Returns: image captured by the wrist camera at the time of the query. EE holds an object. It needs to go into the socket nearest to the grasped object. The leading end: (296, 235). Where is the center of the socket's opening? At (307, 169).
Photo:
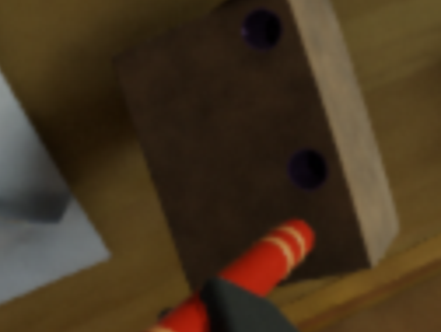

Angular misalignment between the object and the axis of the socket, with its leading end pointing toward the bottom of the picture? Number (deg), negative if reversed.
0
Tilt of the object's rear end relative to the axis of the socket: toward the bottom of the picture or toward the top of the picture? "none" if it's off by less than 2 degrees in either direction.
none
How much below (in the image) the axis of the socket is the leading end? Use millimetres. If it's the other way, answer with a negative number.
8.5
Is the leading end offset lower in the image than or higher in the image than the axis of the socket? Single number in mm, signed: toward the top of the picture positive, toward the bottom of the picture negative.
-8.5
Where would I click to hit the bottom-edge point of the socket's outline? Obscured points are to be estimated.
(306, 189)
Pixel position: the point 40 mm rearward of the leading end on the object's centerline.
(202, 319)
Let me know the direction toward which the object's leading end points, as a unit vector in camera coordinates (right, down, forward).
[0.41, -0.35, 0.84]
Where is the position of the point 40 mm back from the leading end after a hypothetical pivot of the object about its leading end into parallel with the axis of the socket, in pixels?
(198, 317)
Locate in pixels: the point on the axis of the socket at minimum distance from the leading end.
(274, 188)
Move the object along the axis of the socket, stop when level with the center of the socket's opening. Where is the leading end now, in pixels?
(327, 210)
